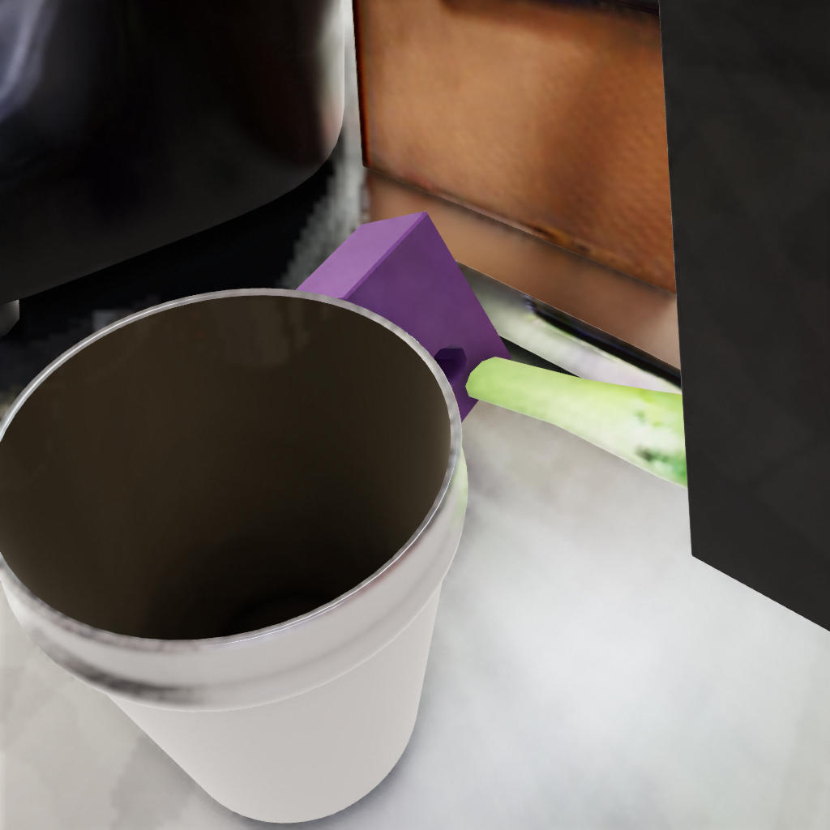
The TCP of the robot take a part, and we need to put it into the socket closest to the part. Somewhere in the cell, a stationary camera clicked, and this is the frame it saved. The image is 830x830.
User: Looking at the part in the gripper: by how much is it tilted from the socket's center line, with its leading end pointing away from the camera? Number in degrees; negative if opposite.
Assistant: 7
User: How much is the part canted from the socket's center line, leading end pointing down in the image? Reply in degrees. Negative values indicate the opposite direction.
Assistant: -9
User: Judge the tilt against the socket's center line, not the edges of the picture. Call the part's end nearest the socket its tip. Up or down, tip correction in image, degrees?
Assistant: Down 9°
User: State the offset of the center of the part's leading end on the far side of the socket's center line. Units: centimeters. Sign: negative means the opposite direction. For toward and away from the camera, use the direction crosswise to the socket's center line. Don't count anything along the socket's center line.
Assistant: 0.66
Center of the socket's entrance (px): (447, 367)
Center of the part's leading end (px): (481, 376)
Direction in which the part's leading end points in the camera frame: [-0.55, -0.22, 0.80]
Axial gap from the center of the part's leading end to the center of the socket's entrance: 0.38 cm
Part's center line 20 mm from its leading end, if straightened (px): (555, 378)
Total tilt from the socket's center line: 12°
